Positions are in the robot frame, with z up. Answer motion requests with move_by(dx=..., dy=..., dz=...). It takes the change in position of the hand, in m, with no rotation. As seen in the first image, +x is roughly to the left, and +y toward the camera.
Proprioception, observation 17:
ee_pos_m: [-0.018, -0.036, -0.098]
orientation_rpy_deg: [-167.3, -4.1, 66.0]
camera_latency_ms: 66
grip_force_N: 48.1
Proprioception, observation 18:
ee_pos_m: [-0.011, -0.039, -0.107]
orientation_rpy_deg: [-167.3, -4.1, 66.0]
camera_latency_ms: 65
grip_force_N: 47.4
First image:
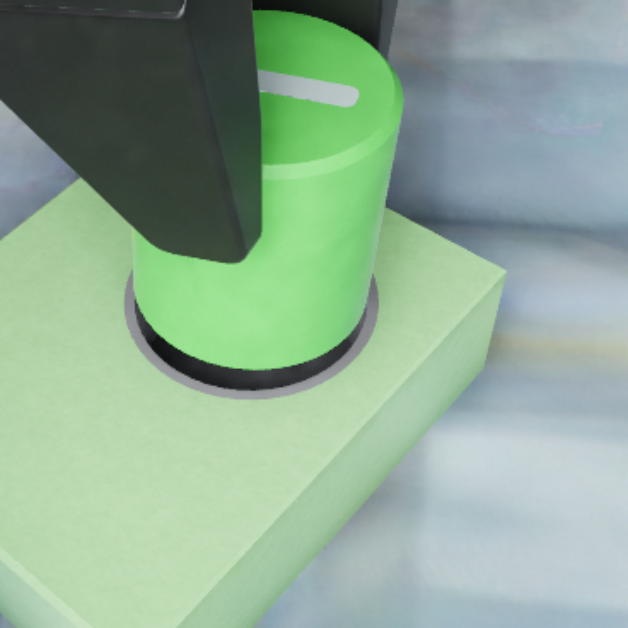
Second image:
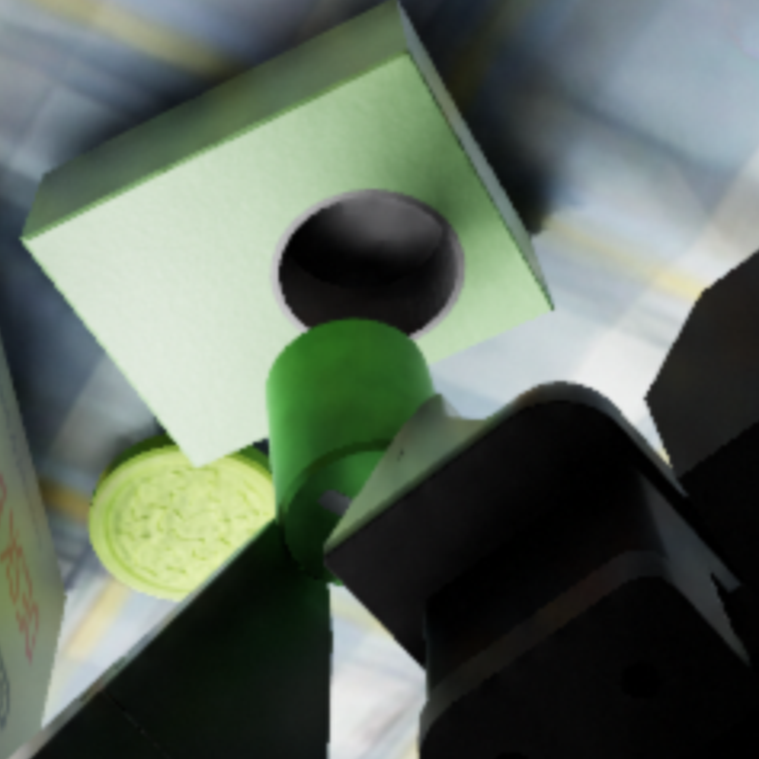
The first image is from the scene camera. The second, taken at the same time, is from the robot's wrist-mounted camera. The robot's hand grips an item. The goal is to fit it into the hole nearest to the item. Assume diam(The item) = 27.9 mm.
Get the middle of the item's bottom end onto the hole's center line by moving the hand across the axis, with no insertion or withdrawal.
move_by(dx=0.001, dy=-0.012, dz=0.000)
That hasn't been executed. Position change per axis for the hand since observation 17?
[0.007, -0.003, -0.009]
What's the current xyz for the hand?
[-0.011, -0.039, -0.107]
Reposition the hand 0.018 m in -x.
move_by(dx=-0.018, dy=0.000, dz=0.000)
